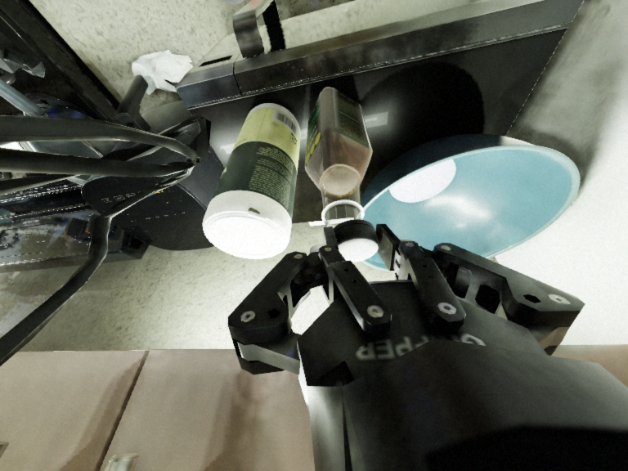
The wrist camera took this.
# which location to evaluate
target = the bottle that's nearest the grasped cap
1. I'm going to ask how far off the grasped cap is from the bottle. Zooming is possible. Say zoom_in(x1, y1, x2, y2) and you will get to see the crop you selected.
zoom_in(300, 170, 400, 270)
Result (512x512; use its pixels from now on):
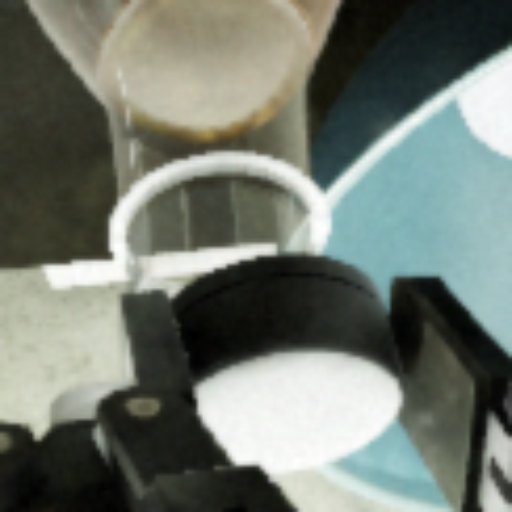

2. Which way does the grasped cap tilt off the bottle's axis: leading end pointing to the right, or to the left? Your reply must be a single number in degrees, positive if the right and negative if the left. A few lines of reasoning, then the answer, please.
Leading end at (266, 327)
10 mm back along its center line: (276, 375)
If it were straight, that would be at (271, 377)
The difference has a component of 4.6 px to the right
At about 6.31 px/mm, that's 4.6 / 6.31 = 0.7 mm
Its tail end leans asin(0.7 / 10) = 4° that way, so its leading end points to the left
So: -4

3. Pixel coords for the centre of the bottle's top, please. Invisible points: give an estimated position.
(223, 308)

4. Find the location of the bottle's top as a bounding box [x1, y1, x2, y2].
[128, 246, 321, 362]

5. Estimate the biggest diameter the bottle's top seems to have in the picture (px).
193

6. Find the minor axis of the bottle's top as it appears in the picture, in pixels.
114

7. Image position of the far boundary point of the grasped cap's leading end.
(271, 391)

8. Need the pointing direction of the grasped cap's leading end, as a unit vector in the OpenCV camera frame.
[-0.05, -0.79, 0.61]

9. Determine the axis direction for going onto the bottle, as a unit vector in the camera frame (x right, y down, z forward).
[0.02, -0.81, 0.58]

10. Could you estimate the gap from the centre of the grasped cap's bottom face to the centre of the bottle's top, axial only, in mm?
4.9

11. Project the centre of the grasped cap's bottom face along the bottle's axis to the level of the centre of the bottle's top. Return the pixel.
(263, 303)

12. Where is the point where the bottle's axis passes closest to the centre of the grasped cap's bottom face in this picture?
(225, 331)
